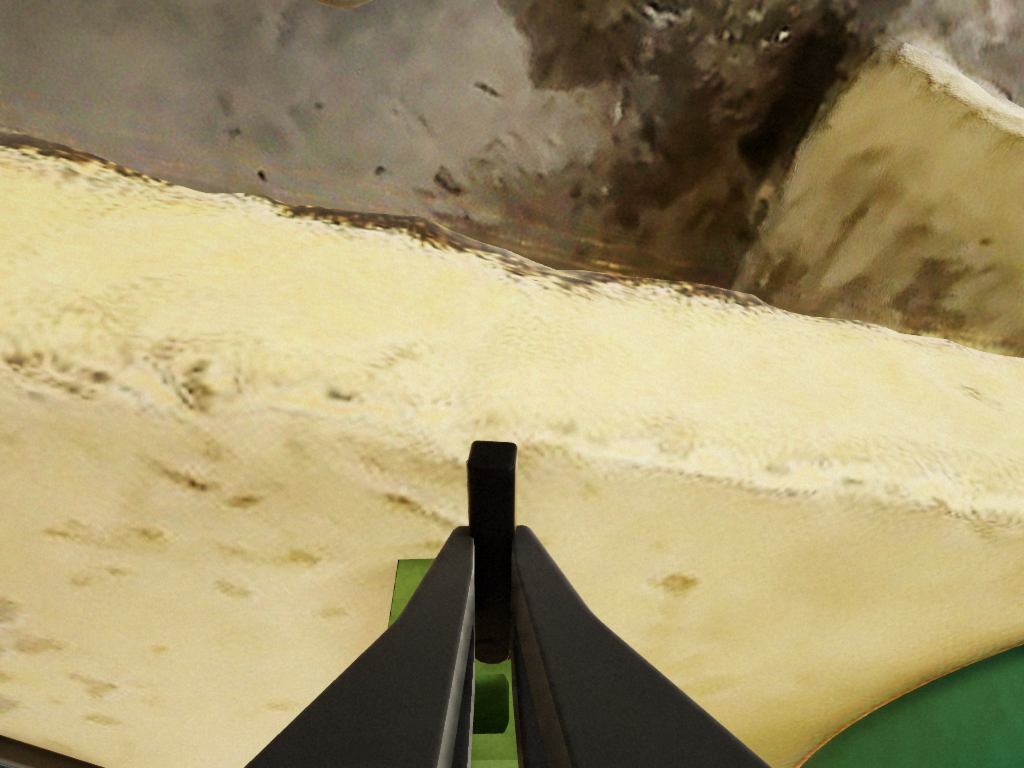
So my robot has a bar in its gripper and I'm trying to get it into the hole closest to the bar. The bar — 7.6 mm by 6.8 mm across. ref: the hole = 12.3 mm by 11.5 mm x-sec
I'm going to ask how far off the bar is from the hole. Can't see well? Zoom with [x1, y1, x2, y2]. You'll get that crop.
[370, 528, 610, 768]
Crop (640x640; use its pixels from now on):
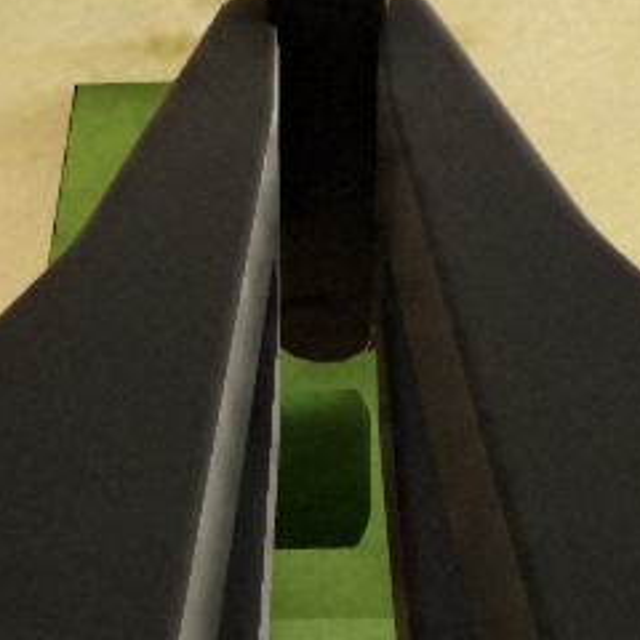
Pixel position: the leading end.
[332, 322]
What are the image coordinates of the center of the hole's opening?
[286, 467]
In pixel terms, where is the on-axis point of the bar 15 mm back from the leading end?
[330, 178]
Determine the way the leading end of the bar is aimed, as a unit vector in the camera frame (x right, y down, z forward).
[-0.01, 0.83, 0.56]
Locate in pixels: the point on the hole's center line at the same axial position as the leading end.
[266, 360]
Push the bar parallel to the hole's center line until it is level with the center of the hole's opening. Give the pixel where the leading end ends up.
[347, 430]
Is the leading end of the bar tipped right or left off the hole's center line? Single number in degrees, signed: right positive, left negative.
-5
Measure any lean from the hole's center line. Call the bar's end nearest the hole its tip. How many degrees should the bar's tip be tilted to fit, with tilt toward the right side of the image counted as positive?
5°
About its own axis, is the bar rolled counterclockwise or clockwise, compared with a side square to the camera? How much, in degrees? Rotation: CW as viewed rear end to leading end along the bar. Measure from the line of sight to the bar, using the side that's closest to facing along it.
7 degrees clockwise
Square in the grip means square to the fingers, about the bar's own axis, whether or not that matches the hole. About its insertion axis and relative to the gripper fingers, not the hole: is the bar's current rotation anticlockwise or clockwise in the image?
clockwise
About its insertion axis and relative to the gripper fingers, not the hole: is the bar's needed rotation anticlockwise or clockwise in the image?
anticlockwise
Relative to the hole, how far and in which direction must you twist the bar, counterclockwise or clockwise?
Twist it 5° counterclockwise.
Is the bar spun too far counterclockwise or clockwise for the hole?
Clockwise
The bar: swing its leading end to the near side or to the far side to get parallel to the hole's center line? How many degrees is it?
5 degrees to the far side
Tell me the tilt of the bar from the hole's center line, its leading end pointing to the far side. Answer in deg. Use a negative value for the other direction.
-5
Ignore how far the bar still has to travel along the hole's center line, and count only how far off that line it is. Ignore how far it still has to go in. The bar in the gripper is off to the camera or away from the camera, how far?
Away from the camera, 2 mm.
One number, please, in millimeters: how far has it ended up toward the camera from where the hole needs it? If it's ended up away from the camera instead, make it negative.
-2 mm
